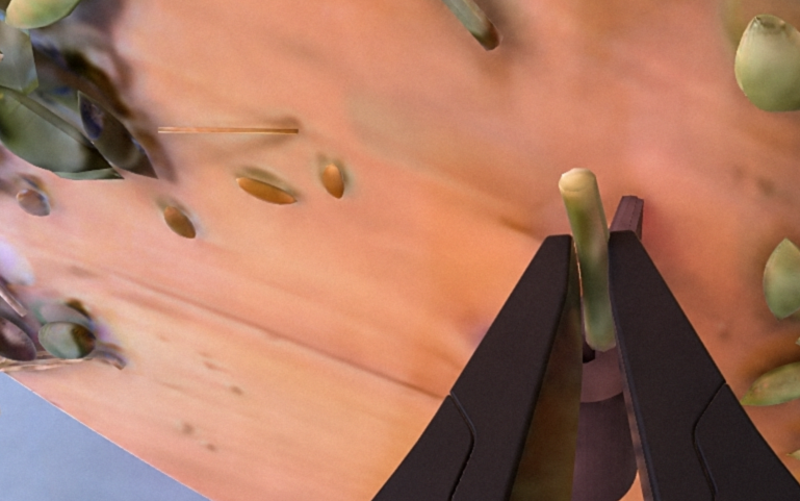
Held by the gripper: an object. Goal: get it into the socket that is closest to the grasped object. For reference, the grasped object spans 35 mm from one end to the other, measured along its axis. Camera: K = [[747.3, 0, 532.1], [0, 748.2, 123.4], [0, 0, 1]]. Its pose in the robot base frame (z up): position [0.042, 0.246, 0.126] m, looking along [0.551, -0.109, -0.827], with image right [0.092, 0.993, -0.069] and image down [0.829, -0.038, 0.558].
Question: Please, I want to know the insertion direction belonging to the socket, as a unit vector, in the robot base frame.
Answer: [1.00, -0.06, 0.00]
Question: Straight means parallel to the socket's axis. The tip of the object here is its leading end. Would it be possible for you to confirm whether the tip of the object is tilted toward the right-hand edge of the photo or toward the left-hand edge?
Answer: It is tilted toward the right-hand edge.
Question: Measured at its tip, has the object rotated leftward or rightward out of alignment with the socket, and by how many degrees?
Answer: Rightward, 7°
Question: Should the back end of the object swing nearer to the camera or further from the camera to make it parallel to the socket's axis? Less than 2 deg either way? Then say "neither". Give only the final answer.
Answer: neither
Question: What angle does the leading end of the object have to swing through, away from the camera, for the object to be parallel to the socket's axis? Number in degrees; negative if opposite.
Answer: -1
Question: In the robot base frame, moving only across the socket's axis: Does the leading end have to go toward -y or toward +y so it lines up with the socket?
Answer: -y
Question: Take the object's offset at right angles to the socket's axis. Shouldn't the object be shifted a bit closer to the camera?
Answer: No
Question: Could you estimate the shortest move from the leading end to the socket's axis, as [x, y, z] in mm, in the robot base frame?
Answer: [-0.2, -3.4, -3.4]
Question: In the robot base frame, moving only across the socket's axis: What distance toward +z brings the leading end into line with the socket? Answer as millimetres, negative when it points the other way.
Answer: -3.4
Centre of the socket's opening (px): [582, 348]
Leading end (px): [602, 339]
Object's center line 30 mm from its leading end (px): [581, 203]
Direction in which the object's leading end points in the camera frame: [0.15, 0.82, 0.55]
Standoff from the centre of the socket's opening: 6.6 mm
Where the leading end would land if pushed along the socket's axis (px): [601, 365]
